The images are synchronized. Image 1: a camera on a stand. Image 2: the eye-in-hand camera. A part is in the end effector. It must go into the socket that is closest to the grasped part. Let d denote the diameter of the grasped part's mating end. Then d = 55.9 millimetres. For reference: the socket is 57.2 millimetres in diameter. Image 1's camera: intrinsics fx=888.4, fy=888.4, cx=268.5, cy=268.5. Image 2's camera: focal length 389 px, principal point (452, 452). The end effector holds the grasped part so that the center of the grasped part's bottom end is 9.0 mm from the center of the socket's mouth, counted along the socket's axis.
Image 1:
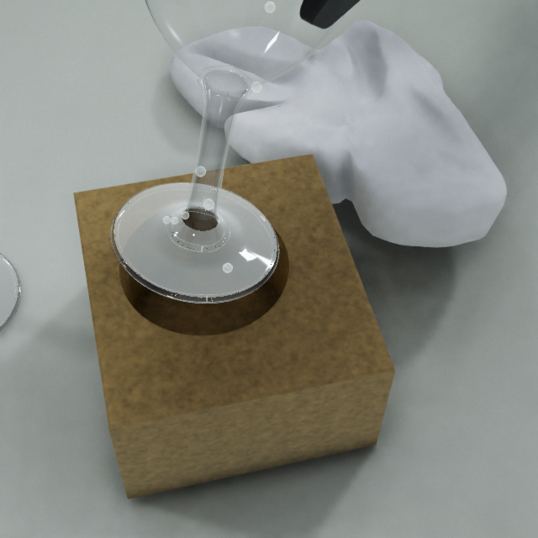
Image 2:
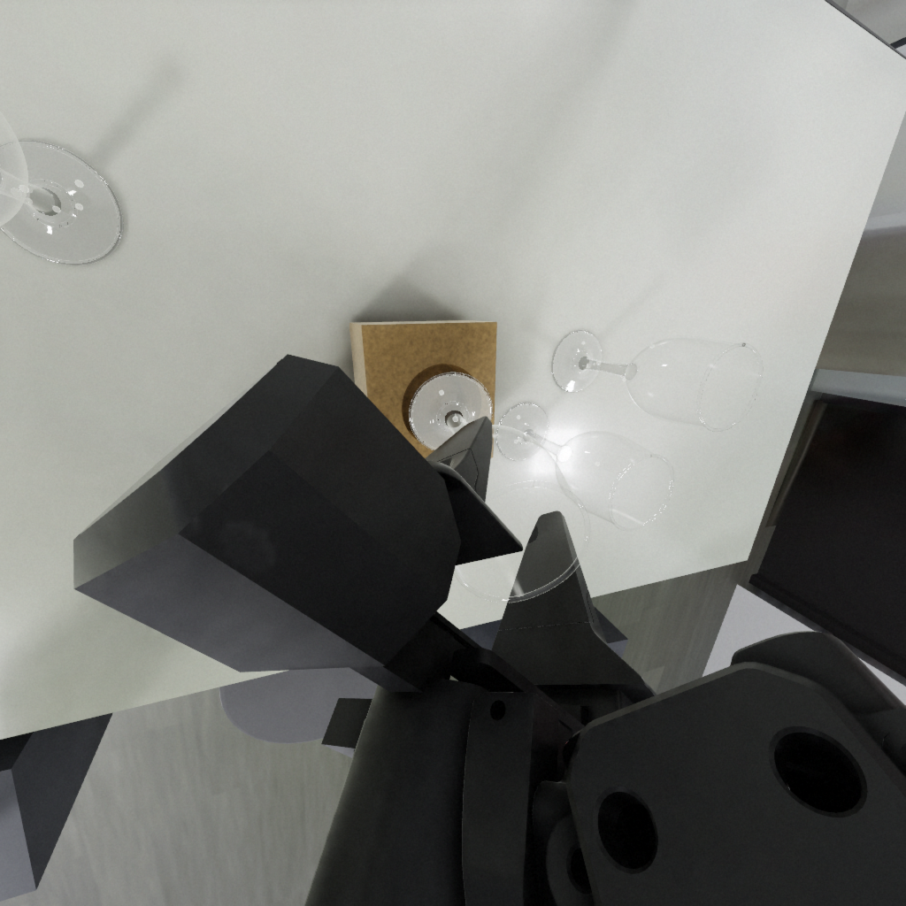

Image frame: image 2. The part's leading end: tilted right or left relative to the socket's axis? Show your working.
Leading end at (450, 413)
50 mm back along its center line: (466, 443)
If it were straight, that would be at (484, 434)
The difference has a component of 17.1 px left
At about 1.67 px/mm, that's 17.1 / 1.67 = 10.2 mm
Its tail end leans asin(10.2 / 50) = 12° that way, so its leading end points right
Answer: Right

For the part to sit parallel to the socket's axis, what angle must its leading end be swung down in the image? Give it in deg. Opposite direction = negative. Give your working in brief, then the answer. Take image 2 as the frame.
Leading end at (450, 413)
50 mm back along its center line: (466, 443)
If it were straight, that would be at (484, 434)
The difference has a component of 7.7 px down in the image
At about 1.74 px/mm, that's 7.7 / 1.74 = 4.4 mm
Its tail end leans asin(4.4 / 50) = 5° that way, so its leading end points up in the image
Answer: 5

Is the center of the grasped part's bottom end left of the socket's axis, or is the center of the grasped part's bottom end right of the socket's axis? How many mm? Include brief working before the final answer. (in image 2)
Leading end at (450, 413), socket at (443, 406)
Gap along the axis ≈ 9.0 mm
Pushed straight in, it lands at (446, 410)
Its miss has a component of 2.9 px right
Scale that way ≈ 1.39 px/mm
Offset = 2.9 / 1.39 = 2.1 mm
Answer: Right, 2.1 mm

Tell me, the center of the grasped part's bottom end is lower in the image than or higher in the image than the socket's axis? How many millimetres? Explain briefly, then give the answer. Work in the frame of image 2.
Leading end at (450, 413), socket at (443, 406)
Gap along the axis ≈ 9.0 mm
Pushed straight in, it lands at (446, 410)
Its miss has a component of 3.8 px down in the image
Scale that way ≈ 1.44 px/mm
Offset = 3.8 / 1.44 = 2.6 mm
Answer: Lower, 2.6 mm
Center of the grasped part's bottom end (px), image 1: (195, 242)
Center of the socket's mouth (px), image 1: (204, 264)
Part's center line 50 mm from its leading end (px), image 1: (219, 120)
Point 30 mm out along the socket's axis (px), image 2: (460, 417)
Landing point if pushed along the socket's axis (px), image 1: (196, 259)

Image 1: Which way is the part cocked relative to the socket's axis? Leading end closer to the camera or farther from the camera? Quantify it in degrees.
Closer, 7°

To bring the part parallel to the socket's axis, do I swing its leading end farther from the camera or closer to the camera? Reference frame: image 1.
Farther
